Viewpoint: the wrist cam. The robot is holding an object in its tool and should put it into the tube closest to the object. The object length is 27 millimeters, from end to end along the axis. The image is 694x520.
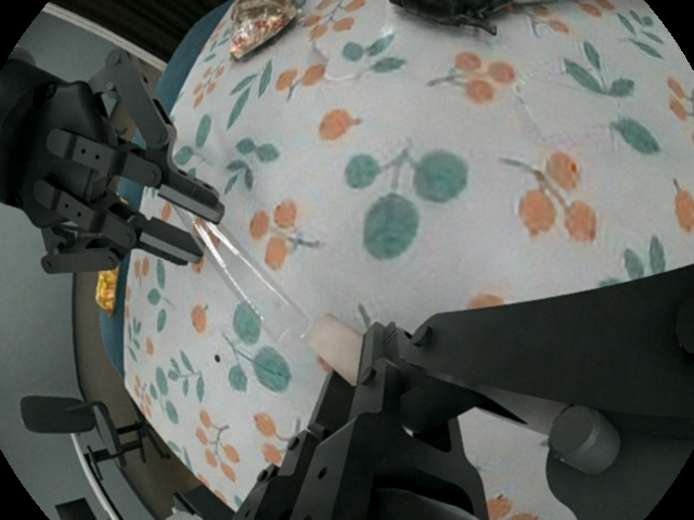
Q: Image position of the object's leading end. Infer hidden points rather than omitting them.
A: (317, 327)
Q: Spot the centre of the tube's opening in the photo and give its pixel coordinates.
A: (296, 334)
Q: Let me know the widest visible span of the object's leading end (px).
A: 38
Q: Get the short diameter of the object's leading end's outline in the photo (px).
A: 11
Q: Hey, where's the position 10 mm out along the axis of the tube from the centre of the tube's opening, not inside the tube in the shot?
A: (312, 350)
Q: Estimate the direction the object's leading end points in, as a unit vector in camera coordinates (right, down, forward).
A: [-0.77, -0.53, 0.36]
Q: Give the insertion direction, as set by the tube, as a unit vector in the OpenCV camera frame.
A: [-0.71, -0.59, 0.38]
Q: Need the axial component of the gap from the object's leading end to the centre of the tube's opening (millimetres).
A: 4.6
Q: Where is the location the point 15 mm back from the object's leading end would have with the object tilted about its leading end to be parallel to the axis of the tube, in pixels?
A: (343, 352)
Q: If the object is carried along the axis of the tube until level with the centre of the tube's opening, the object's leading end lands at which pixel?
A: (310, 320)
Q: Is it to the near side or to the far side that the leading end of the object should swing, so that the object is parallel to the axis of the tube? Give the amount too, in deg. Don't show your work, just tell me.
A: 0°
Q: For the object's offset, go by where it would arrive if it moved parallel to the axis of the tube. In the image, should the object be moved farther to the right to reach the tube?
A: No
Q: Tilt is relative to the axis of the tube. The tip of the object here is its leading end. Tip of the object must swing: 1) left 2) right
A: 2
